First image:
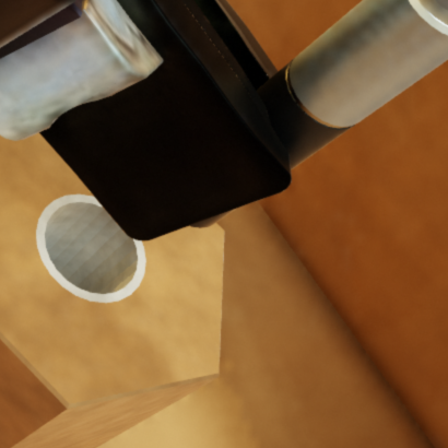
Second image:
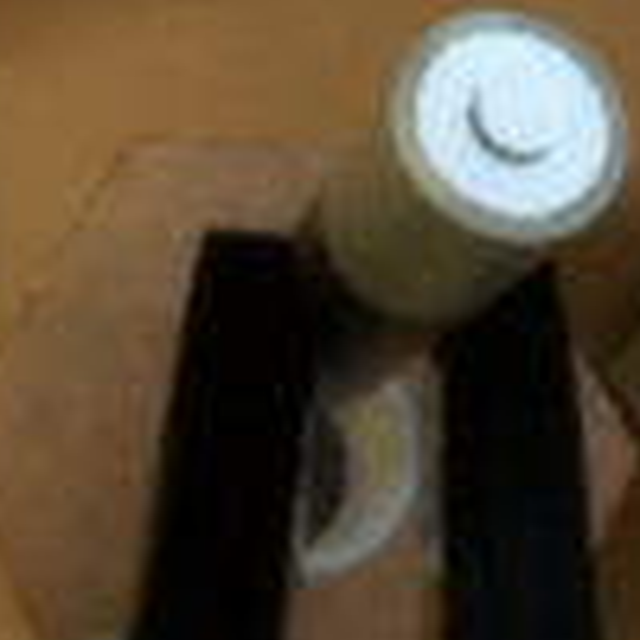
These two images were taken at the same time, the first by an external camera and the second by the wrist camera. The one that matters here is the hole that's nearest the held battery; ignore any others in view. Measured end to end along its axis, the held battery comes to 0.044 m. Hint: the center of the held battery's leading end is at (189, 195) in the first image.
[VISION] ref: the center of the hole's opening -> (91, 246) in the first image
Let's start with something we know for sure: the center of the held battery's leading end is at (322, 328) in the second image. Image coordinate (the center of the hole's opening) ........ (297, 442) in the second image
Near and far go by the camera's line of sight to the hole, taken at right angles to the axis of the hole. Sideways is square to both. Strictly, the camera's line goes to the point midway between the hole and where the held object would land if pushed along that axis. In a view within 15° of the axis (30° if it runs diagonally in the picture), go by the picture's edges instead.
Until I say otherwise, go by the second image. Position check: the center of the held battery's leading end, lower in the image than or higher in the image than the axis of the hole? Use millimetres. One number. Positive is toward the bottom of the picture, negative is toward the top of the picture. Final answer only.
-5.6
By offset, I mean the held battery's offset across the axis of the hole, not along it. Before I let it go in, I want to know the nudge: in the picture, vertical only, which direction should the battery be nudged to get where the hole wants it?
Down
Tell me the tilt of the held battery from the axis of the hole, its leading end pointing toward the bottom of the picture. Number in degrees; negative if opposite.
3
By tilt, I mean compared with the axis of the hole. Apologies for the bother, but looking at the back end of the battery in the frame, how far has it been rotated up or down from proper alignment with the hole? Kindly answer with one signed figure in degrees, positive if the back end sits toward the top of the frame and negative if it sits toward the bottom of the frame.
+3°
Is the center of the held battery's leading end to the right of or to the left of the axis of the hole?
left
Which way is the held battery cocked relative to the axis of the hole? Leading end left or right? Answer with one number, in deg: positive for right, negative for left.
-1
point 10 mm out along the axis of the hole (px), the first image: (124, 215)
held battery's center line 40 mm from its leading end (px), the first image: (424, 12)
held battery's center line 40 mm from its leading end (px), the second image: (497, 144)
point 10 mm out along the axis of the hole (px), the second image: (320, 429)
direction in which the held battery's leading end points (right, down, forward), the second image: [-0.14, 0.40, 0.91]
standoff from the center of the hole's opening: 17.7 mm
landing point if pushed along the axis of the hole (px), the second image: (282, 365)
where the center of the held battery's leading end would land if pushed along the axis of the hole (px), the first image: (125, 253)
